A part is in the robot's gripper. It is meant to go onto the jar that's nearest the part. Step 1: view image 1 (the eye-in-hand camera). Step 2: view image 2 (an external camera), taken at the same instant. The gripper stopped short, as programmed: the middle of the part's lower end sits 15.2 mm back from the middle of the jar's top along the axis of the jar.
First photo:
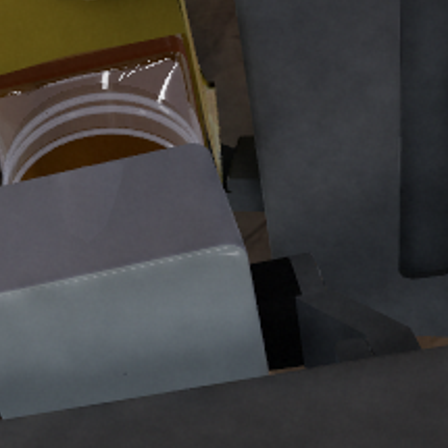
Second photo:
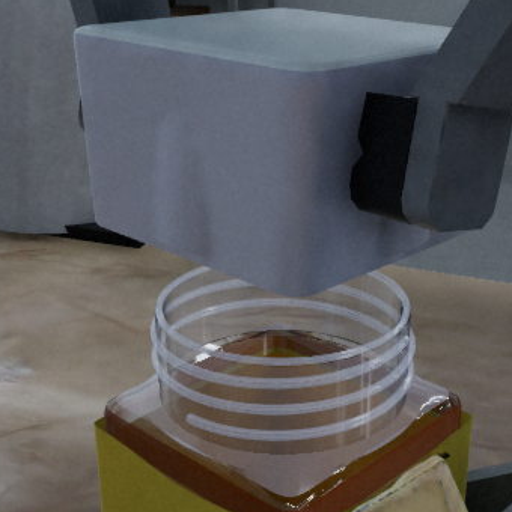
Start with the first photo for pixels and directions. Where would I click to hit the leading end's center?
x=114, y=254

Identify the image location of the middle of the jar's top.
x=107, y=210

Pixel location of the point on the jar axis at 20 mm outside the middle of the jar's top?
x=113, y=270

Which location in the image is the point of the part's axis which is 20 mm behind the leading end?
x=120, y=318

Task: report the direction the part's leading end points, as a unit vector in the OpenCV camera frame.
[-0.07, -0.64, 0.76]

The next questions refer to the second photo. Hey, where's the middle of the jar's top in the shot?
x=282, y=299

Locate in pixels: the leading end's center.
x=285, y=224

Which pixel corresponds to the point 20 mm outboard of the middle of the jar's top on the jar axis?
x=281, y=199

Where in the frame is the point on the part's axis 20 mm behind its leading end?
x=289, y=115

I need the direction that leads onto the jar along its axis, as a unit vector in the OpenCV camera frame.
[0.02, 0.92, 0.38]

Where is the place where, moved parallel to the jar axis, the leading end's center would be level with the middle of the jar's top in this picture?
x=286, y=300

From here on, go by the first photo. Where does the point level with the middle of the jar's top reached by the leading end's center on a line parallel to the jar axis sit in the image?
x=109, y=209

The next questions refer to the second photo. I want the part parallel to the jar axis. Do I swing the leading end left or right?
right

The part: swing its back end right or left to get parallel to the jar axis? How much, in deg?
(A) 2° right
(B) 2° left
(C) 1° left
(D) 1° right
B

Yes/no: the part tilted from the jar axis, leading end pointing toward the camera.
yes

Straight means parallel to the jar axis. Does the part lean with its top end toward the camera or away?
away

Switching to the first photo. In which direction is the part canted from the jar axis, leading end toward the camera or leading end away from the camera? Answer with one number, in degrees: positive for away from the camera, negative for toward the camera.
3

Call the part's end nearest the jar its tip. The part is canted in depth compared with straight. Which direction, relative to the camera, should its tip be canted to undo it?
Toward the camera
